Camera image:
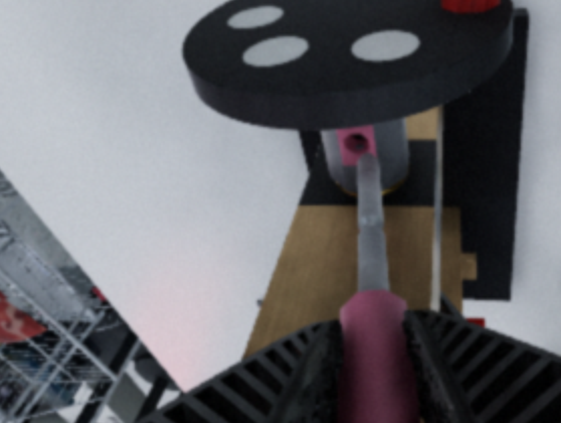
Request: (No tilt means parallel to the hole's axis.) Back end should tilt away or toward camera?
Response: away
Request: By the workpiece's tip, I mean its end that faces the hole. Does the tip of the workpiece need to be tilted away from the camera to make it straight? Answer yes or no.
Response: no
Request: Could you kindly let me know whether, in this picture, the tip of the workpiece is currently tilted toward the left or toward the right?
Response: The tip is tilted toward the left.
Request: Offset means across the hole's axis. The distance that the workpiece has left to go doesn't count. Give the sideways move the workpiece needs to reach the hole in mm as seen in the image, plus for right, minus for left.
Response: -4 mm
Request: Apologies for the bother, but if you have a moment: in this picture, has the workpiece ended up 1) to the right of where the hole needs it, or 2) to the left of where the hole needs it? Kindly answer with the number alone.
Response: 1
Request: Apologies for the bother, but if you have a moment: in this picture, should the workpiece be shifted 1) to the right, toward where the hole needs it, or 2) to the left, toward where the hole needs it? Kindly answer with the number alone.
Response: 2
